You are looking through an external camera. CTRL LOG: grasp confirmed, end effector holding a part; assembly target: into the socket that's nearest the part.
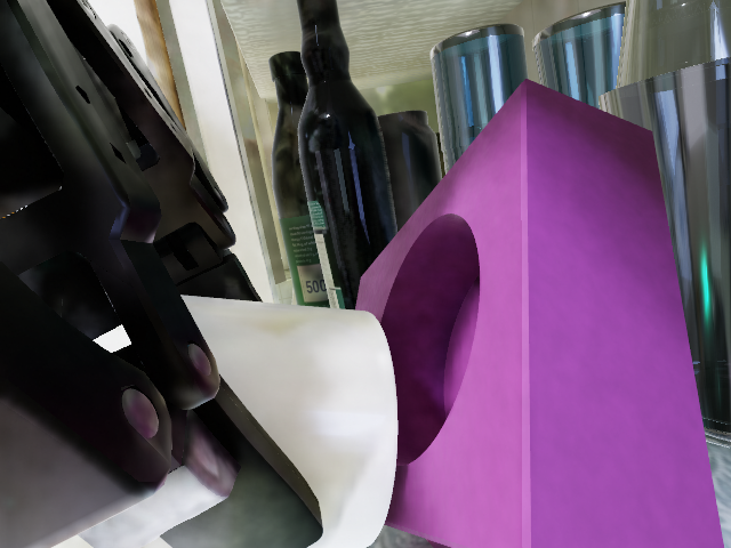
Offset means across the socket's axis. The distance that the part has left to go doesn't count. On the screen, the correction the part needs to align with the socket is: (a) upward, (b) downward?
(a) upward

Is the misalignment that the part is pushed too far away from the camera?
Yes

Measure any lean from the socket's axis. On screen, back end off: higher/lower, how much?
Lower, 10°

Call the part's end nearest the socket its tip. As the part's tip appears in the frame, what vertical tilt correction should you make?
Tip tilted down
